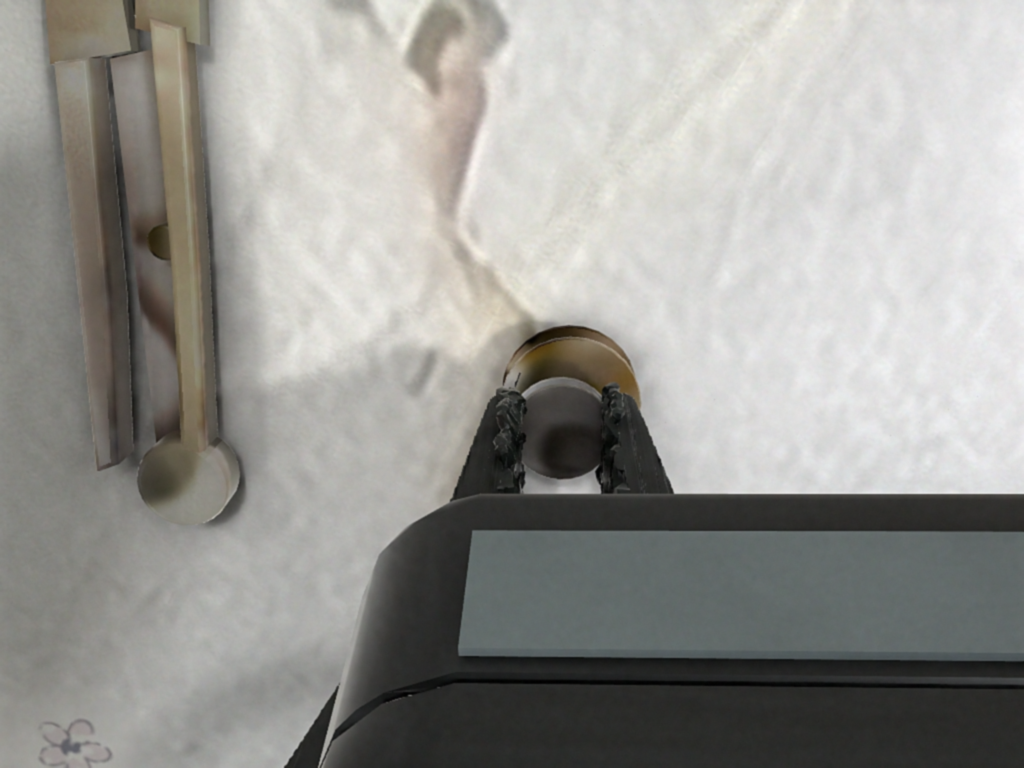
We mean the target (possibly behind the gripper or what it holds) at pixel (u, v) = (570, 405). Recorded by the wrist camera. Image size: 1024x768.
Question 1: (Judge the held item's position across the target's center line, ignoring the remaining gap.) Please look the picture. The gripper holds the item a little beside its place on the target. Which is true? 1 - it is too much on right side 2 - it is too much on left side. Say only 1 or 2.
2

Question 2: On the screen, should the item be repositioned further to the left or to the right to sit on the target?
It should be repositioned further to the right.

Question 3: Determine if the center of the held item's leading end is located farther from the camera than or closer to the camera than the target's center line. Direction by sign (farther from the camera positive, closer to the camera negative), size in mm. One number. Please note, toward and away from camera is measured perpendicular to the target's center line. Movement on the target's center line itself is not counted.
2.6

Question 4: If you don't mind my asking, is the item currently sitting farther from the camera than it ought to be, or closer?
farther
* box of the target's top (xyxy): [501, 338, 640, 469]
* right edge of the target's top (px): [641, 399]
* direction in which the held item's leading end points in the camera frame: [0.04, -0.35, 0.94]
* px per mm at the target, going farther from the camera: 5.6
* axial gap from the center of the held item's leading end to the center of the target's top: 1.3 mm
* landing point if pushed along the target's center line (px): [560, 420]
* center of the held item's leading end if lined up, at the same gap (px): [571, 408]
